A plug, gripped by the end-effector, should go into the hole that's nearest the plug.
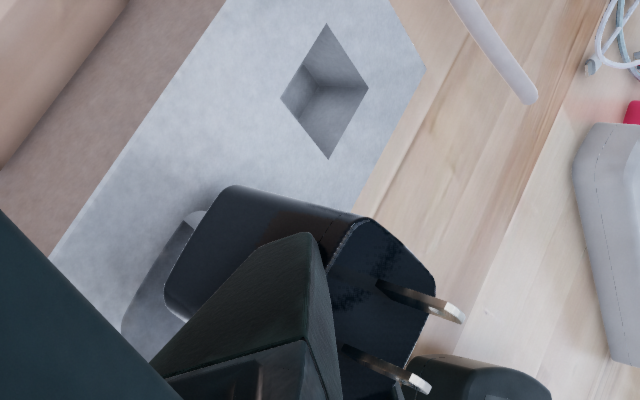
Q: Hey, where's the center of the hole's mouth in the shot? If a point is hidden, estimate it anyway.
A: (202, 303)
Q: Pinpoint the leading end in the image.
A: (239, 270)
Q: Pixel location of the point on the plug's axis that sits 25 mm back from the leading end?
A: (318, 301)
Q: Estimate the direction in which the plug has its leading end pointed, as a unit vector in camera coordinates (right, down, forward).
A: [-0.67, -0.17, 0.72]
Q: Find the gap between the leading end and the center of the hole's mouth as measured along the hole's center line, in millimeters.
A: 5.8 mm
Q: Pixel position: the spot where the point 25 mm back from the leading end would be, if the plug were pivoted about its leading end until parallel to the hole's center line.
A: (328, 296)
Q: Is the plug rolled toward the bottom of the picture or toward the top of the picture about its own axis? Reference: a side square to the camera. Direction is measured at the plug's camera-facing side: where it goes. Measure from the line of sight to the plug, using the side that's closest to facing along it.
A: Up
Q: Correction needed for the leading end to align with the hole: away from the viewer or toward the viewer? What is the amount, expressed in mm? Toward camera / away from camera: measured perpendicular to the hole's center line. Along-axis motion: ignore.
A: Toward, 1.5 mm
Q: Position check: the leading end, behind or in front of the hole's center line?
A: Behind
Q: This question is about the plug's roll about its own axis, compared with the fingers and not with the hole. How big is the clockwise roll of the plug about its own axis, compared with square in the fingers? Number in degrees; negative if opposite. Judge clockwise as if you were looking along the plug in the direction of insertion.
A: -14
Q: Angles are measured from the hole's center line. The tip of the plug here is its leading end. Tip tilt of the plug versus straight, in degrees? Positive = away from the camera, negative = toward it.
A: +5°
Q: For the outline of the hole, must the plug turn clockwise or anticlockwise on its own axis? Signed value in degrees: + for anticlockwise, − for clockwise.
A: -4
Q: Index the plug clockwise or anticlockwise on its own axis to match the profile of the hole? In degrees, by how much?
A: Clockwise, 4 degrees
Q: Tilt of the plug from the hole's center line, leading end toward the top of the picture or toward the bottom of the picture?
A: Up
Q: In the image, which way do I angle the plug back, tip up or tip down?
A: Tip down
